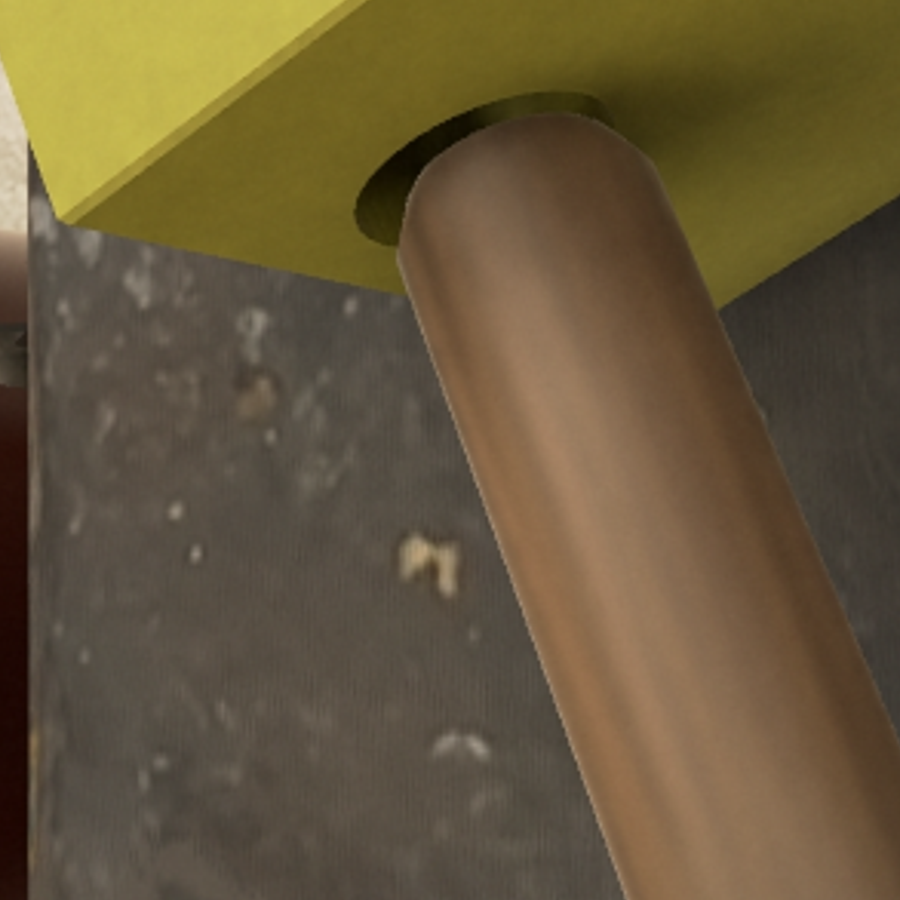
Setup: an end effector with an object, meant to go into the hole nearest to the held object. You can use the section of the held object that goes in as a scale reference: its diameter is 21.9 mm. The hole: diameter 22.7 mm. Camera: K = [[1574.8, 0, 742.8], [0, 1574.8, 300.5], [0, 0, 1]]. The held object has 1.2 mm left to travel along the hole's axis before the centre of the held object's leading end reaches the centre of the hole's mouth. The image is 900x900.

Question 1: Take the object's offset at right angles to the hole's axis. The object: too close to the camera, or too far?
Too close
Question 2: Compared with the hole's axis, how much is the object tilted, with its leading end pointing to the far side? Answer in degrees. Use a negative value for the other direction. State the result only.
3.9
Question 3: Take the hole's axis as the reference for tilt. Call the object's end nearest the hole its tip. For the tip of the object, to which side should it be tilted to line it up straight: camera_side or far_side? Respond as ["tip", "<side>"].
["tip", "camera_side"]
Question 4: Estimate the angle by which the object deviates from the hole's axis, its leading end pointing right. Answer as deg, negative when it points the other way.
3.2
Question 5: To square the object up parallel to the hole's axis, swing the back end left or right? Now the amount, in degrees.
3.2 degrees right
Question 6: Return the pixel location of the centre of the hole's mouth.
(487, 173)
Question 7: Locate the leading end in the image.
(511, 170)
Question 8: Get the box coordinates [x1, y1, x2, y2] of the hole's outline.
[354, 91, 613, 247]
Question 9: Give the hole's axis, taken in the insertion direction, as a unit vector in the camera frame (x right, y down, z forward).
[-0.43, -0.85, 0.30]
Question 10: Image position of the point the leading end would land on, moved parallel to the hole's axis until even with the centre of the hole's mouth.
(505, 158)
